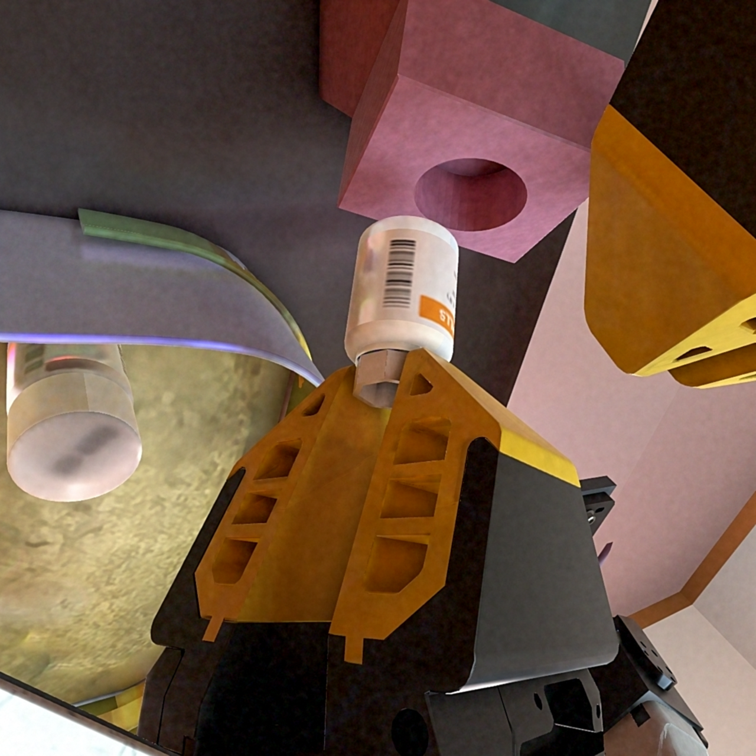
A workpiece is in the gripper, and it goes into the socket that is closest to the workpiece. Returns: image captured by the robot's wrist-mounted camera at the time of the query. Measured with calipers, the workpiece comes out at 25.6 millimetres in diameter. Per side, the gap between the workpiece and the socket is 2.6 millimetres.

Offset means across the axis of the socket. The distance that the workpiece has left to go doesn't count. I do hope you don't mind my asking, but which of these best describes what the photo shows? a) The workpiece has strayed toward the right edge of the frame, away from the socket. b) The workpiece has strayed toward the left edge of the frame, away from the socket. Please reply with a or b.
b
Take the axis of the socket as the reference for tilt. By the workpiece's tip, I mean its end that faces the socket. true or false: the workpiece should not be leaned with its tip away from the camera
true
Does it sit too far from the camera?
No.
